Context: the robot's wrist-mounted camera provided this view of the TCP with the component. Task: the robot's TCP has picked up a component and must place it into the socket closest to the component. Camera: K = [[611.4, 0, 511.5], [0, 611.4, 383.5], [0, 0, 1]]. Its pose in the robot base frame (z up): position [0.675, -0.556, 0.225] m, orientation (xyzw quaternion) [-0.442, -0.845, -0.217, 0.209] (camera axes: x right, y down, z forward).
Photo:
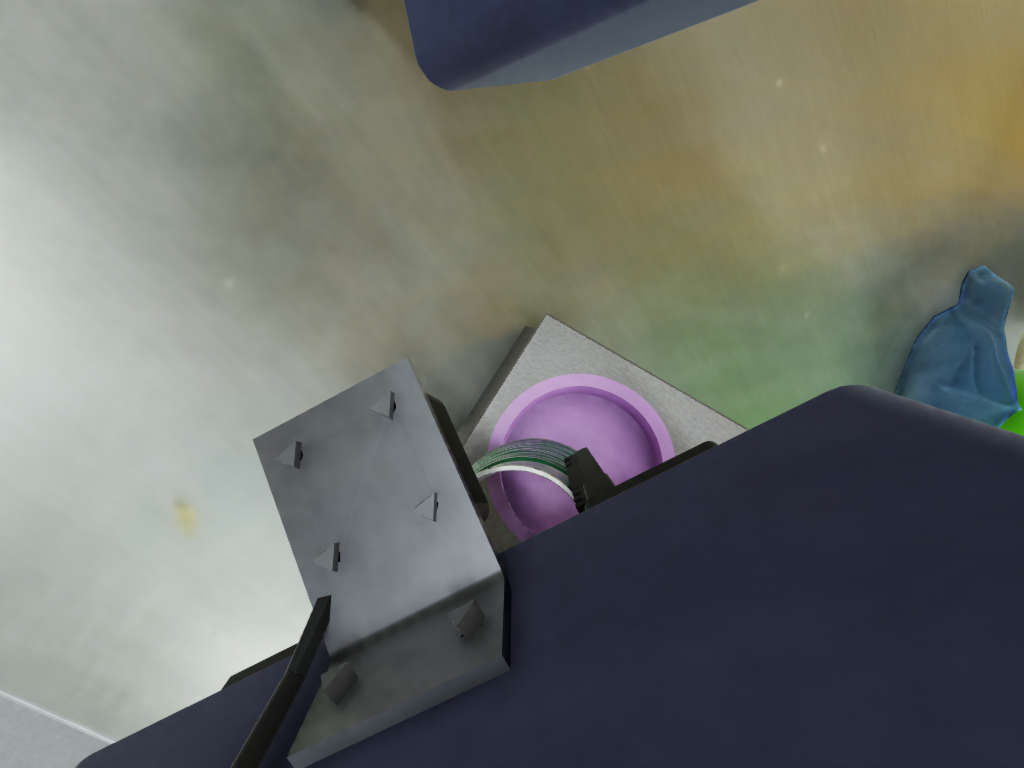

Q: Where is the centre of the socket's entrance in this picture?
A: (580, 465)
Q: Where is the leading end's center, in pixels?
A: (534, 523)
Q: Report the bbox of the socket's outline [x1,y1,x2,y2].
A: [499, 386, 662, 550]
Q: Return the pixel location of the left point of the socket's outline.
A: (499, 466)
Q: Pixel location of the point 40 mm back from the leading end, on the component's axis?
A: (520, 540)
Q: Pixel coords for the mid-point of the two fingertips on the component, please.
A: (510, 515)
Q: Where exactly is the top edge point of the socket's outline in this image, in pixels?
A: (579, 386)
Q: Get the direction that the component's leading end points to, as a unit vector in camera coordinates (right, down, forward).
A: [0.14, 0.10, 0.99]
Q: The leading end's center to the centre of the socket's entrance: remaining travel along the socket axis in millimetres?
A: Hard to tell when looking along the axis: roughly 0 to 19 mm. A look from the side would help.
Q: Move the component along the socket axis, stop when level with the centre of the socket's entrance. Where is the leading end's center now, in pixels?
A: (534, 522)
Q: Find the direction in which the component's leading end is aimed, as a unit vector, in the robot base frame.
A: [-0.14, 0.69, -0.71]
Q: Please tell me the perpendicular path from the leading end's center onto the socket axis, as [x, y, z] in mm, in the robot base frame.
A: [-26.3, 3.0, 2.6]
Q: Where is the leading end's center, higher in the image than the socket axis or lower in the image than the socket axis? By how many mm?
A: lower, 20.3 mm
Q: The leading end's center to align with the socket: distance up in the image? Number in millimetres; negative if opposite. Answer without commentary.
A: 20.3
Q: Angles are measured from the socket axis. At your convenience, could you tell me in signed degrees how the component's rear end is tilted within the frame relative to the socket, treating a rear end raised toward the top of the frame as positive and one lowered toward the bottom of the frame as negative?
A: -6°
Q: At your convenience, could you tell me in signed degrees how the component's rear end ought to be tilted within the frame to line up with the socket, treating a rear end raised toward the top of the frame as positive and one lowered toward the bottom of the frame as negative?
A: +6°
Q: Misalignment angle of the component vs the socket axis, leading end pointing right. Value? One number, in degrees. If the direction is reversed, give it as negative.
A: 6
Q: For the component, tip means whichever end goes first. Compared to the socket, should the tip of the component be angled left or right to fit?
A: Left.
